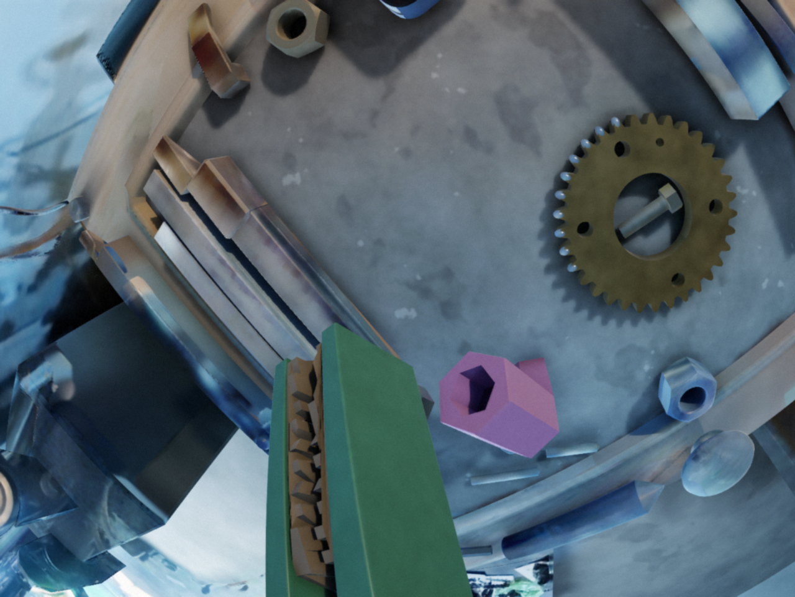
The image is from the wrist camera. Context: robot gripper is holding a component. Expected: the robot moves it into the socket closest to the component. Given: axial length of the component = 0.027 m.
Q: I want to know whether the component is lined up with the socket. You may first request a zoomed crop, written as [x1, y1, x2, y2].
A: [340, 340, 590, 590]
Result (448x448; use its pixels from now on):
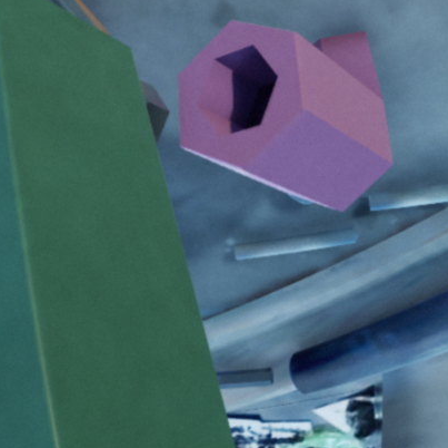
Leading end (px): (138, 121)
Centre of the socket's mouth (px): (236, 90)
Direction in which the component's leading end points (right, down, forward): [0.65, 0.46, 0.60]
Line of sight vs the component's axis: 43 degrees
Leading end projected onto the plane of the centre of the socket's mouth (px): (225, 161)
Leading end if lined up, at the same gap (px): (153, 41)
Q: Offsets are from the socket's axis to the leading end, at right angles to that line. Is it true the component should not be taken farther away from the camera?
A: No
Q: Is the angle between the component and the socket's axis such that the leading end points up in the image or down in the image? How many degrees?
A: 1 degree up
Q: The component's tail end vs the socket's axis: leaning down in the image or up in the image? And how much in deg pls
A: 1 degree down
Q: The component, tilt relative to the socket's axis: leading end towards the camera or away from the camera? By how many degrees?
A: 1 degree away
